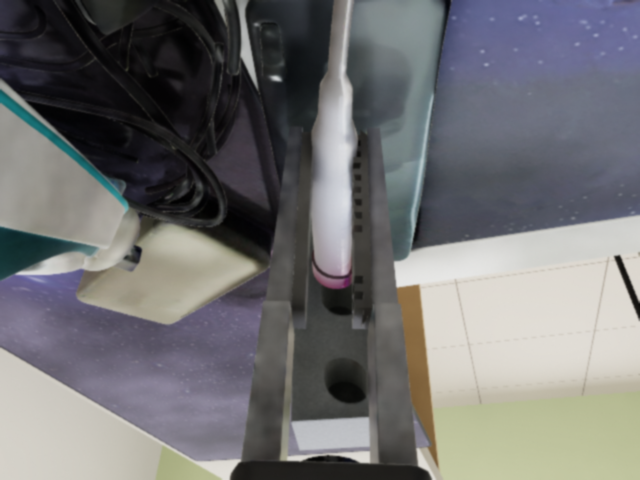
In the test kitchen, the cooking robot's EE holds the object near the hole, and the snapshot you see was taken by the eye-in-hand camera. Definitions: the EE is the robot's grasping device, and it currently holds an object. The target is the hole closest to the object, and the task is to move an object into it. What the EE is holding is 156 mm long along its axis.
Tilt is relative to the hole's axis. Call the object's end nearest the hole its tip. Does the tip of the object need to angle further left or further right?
Further right
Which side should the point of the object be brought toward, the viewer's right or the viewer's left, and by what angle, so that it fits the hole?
The viewer's right, 4°
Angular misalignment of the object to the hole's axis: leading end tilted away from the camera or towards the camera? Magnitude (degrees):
1° towards
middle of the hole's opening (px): [340, 296]
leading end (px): [332, 271]
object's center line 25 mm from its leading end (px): [334, 226]
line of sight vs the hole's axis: 32°
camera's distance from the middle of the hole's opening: 20.5 cm
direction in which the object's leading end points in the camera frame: [0.00, 0.63, 0.77]
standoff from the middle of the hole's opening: 19.3 mm
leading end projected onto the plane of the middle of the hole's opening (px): [334, 300]
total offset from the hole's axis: 2.7 mm
